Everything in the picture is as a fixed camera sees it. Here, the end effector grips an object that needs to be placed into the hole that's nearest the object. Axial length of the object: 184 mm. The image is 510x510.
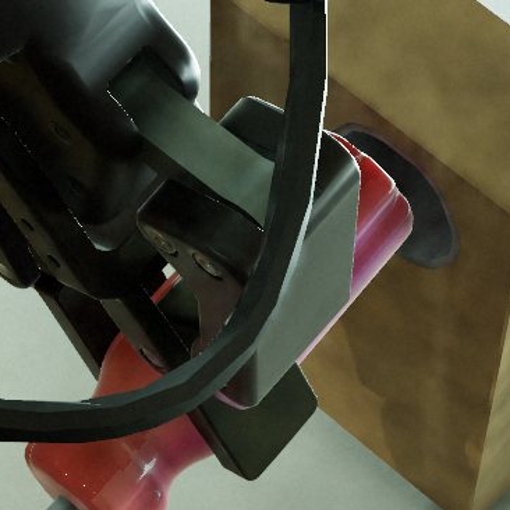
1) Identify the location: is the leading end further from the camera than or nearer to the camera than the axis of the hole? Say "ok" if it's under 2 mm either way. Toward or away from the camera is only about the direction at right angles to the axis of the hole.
nearer

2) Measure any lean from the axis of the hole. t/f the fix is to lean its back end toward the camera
true

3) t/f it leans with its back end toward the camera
false

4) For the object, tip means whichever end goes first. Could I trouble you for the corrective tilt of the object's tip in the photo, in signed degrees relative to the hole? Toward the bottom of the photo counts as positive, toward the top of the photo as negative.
+7°

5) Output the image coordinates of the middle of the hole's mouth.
(391, 197)

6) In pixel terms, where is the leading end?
(363, 173)

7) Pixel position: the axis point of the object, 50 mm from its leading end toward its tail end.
(199, 359)

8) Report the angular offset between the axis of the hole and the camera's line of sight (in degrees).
63°

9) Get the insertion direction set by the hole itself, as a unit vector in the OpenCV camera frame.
[0.67, -0.61, 0.42]

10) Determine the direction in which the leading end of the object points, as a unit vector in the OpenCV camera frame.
[0.63, -0.73, 0.28]

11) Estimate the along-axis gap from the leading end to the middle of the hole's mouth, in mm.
8 mm

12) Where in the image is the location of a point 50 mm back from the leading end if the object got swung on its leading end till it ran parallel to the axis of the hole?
(184, 328)

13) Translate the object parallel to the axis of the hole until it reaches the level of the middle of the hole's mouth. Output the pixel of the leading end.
(388, 150)

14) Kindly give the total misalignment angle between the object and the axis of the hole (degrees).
11°
